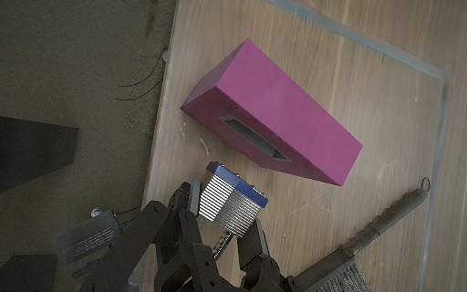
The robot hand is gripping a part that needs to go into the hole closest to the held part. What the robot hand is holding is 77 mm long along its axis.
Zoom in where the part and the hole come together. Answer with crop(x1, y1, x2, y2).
crop(130, 100, 320, 290)
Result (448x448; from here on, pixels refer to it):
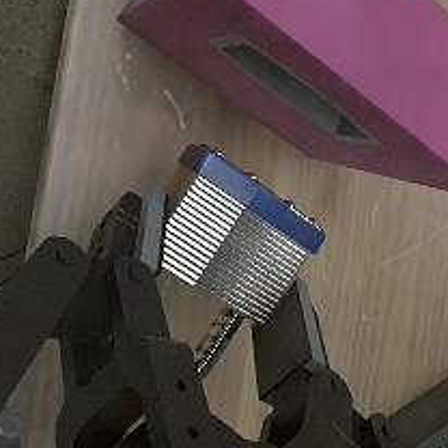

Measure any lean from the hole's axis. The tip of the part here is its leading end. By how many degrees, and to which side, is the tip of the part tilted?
2° to the right

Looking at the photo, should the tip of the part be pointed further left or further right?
It should be pointed further left.

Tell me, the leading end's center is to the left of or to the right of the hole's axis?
Right

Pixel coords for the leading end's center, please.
[262, 182]

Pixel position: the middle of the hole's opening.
[295, 93]

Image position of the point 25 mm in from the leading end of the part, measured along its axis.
[220, 247]

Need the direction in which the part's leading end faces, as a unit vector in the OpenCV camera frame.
[0.55, -0.82, 0.16]

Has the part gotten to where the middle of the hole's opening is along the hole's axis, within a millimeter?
No

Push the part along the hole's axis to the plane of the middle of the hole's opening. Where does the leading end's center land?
[310, 102]

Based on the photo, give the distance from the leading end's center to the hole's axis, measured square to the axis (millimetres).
6.0
